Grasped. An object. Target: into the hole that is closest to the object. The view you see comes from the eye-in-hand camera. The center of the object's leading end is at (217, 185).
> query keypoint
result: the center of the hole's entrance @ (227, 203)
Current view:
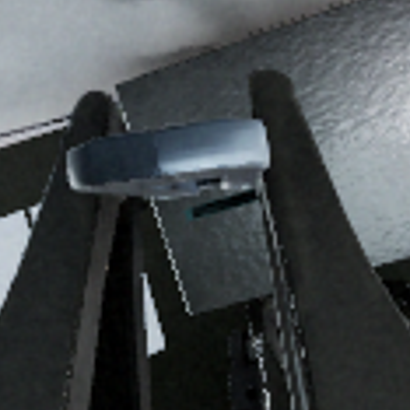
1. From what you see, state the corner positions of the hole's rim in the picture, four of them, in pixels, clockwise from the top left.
(191, 208), (260, 187), (264, 198), (194, 218)

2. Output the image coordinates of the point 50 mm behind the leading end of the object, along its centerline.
(204, 177)

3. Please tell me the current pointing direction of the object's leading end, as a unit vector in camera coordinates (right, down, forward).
[0.15, 0.10, 0.98]

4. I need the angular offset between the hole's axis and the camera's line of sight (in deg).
11°

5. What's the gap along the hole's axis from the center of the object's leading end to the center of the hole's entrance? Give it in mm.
Can't tell exactly from nearly end-on: about 13 to 34 mm. A look from the side would help.

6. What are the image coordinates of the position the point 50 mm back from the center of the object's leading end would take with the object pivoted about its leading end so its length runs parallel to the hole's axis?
(191, 224)

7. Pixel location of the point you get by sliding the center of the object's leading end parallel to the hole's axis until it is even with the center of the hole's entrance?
(225, 173)

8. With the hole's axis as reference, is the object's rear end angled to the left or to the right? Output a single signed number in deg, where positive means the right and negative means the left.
3

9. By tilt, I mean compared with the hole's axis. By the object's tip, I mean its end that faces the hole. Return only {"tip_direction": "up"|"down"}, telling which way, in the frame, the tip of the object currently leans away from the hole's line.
{"tip_direction": "down"}

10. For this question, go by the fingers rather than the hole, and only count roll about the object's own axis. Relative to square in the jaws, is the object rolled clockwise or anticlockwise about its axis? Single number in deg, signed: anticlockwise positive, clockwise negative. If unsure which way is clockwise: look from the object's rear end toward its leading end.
3

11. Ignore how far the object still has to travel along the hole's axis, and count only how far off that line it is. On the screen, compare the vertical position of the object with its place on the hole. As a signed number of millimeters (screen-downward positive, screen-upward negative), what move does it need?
+9 mm

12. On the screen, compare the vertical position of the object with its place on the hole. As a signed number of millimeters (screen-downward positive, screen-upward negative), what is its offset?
-9 mm

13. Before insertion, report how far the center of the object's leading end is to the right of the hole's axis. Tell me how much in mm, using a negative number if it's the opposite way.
-1

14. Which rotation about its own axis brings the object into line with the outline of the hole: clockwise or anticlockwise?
Anticlockwise
